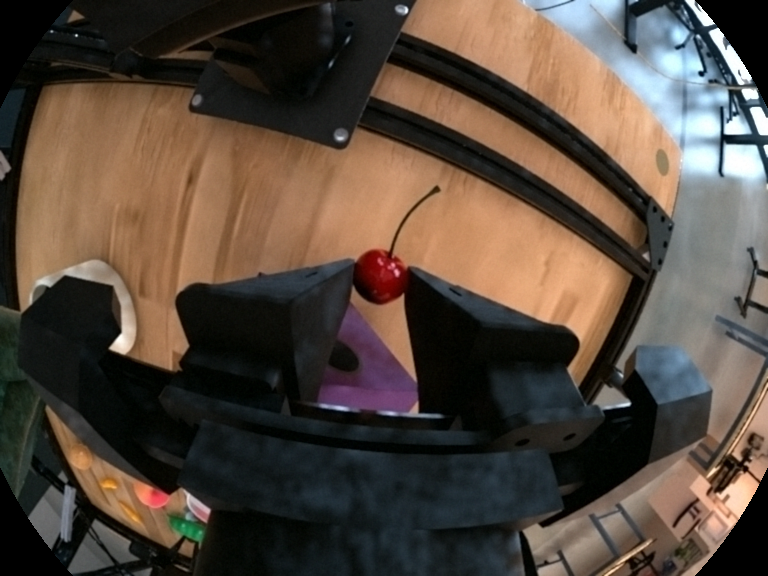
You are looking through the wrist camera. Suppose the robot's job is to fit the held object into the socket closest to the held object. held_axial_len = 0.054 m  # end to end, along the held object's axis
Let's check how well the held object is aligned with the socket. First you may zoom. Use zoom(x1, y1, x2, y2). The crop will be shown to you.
zoom(210, 90, 520, 400)
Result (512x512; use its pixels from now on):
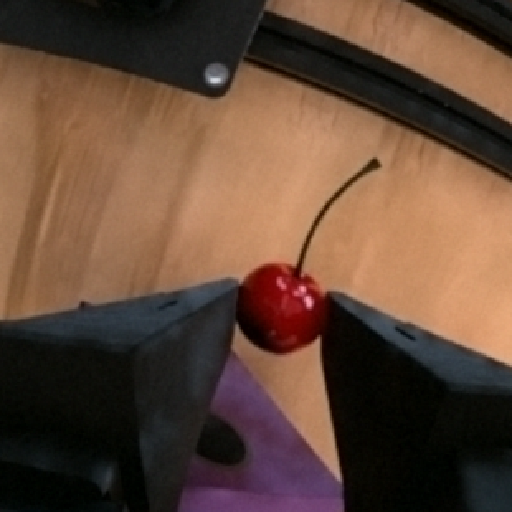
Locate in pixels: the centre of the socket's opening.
[209, 434]
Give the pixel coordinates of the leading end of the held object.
[262, 342]
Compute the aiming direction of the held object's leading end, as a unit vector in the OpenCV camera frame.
[-0.47, 0.81, 0.35]
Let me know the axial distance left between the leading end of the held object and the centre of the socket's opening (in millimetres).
32 mm
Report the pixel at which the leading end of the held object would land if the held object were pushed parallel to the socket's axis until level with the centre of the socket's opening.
[207, 437]
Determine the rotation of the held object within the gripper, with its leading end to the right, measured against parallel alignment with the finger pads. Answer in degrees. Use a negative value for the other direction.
-20
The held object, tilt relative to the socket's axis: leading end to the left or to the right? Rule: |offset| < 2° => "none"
none
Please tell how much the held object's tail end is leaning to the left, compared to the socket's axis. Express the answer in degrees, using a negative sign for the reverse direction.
1
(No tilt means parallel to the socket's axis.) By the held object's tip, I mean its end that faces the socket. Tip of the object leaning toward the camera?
No
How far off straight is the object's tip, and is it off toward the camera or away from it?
9°, away from the camera
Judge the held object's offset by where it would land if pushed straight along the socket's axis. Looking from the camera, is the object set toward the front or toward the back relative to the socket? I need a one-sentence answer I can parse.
It is set toward the front.
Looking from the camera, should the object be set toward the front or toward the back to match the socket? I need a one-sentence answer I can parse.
It should be set toward the back.
